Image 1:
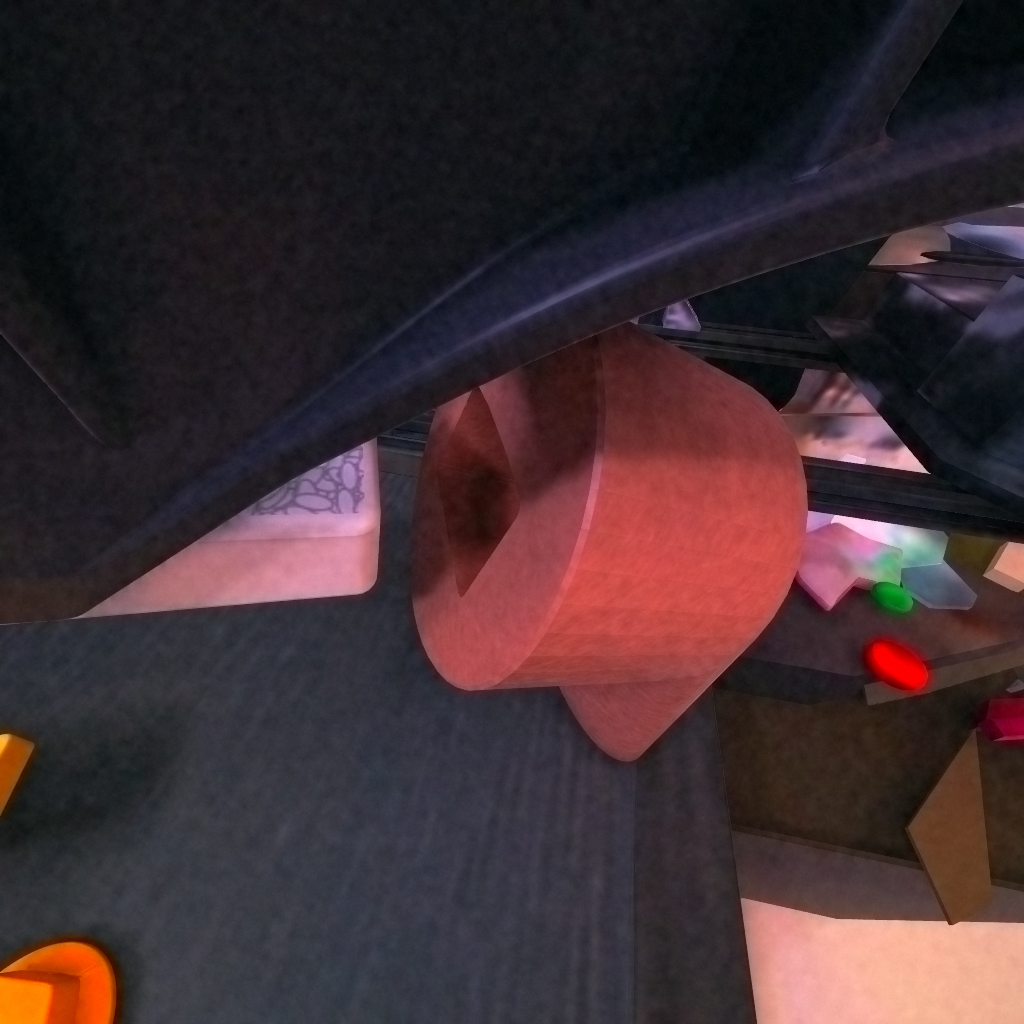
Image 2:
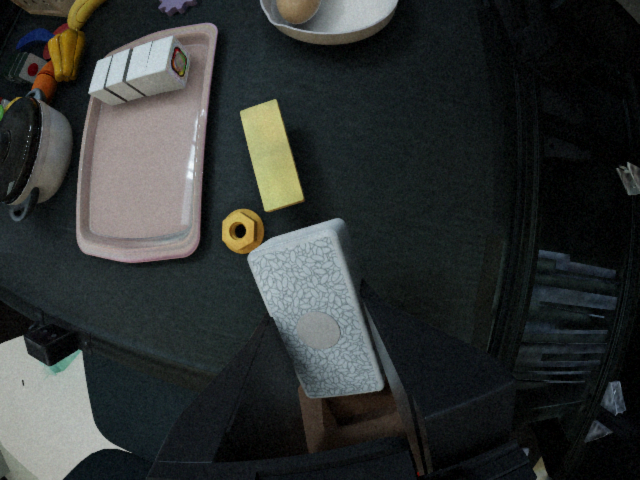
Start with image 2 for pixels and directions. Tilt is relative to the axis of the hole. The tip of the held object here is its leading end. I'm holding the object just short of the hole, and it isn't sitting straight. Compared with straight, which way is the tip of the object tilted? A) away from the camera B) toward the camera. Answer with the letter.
B

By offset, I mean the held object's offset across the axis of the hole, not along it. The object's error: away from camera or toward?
Away from the camera.

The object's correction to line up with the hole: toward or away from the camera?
Toward

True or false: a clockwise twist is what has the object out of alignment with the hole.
True

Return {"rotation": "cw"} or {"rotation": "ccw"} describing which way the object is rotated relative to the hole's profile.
{"rotation": "cw"}

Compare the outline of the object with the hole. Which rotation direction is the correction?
Counterclockwise
